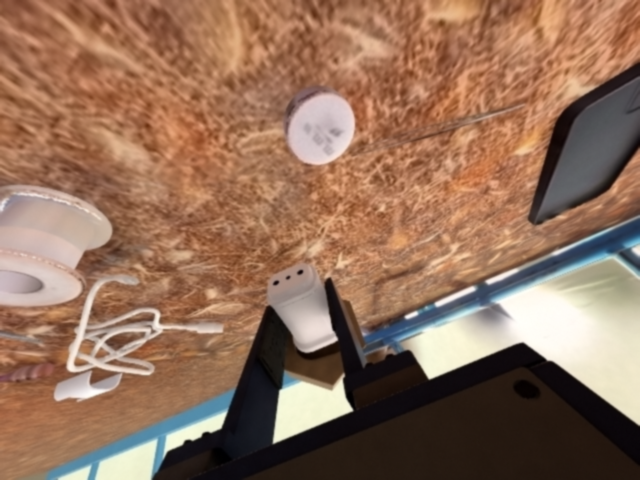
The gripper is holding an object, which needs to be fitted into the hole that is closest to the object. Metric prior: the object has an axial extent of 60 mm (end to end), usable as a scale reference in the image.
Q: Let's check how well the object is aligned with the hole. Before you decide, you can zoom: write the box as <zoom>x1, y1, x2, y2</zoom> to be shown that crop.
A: <zoom>250, 260, 400, 410</zoom>
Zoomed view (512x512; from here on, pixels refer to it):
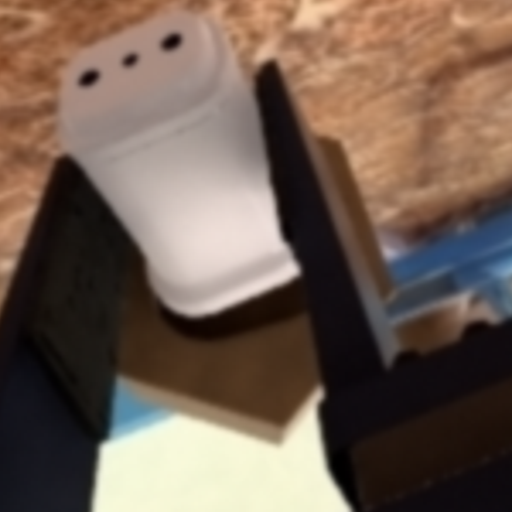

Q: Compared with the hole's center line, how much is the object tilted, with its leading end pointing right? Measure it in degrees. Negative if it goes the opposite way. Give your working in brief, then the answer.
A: Leading end at [238, 234]
50 mm back along its center line: [150, 92]
If it were straight, that would be at [232, 147]
The difference has a component of 82.4 px left
At about 5.1 px/mm, that's 82.4 / 5.1 = 16.2 mm
Its rear end leans asin(16.2 / 50) = 19° that way, so its leading end points right
=> 19

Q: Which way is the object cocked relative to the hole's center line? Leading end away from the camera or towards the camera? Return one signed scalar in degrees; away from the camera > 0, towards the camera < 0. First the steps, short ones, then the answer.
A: Leading end at [238, 234]
50 mm back along its center line: [150, 92]
If it were straight, that would be at [232, 147]
The difference has a component of 72.2 px away from the camera
At about 4.72 px/mm, that's 72.2 / 4.72 = 15.3 mm
Its rear end leans asin(15.3 / 50) = 18° that way, so its leading end points towards the camera
=> -18
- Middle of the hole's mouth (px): [238, 246]
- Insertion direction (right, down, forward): [0.02, 0.64, 0.77]
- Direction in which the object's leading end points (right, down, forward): [0.36, 0.79, 0.50]
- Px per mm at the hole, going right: 4.0

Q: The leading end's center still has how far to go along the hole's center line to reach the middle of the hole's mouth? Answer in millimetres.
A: Unclear at this size: about 6 to 27 mm. A closer look would help.
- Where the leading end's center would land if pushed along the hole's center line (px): [239, 246]
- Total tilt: 26°
